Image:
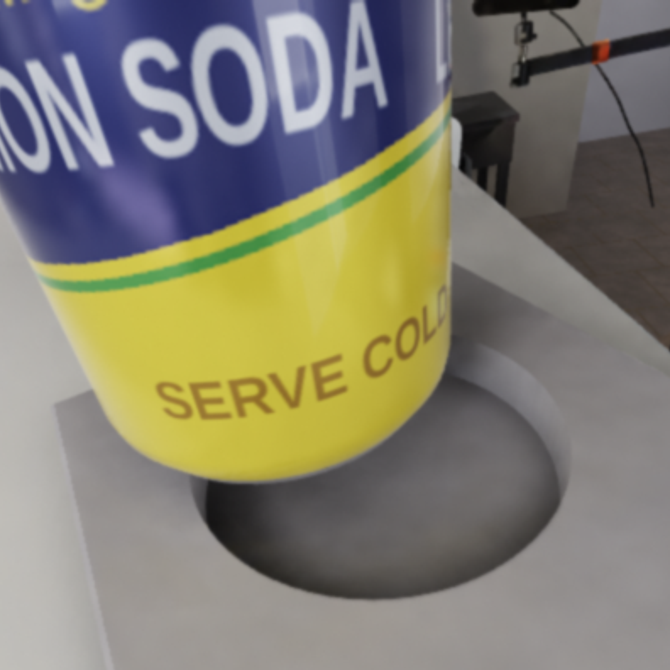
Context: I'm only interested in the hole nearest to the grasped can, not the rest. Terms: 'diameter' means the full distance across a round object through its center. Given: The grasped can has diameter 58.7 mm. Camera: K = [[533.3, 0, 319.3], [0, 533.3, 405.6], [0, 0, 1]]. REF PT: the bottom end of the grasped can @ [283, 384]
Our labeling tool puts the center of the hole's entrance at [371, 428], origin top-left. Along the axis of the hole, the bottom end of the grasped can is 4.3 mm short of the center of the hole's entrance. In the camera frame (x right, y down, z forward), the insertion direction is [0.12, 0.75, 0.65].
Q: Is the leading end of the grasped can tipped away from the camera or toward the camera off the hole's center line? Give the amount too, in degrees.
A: 3° toward

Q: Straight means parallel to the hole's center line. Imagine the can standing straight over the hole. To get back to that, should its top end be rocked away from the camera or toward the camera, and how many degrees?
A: Toward the camera, 3 degrees.

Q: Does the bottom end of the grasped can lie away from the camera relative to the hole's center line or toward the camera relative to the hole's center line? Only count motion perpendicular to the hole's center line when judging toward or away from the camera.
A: away

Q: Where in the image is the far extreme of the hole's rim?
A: [347, 329]

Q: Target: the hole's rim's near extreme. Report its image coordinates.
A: [411, 596]

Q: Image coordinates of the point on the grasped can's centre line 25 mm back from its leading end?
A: [253, 252]

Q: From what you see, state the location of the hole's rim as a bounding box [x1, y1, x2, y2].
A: [188, 326, 571, 599]

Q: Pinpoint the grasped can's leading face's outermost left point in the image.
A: [144, 408]

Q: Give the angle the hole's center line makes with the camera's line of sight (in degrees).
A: 46

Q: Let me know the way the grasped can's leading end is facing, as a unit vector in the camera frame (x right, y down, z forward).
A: [0.15, 0.78, 0.60]

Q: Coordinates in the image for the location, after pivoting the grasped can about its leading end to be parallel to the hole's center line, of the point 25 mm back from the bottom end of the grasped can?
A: [255, 256]

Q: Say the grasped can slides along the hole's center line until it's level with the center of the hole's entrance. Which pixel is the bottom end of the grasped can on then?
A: [287, 402]
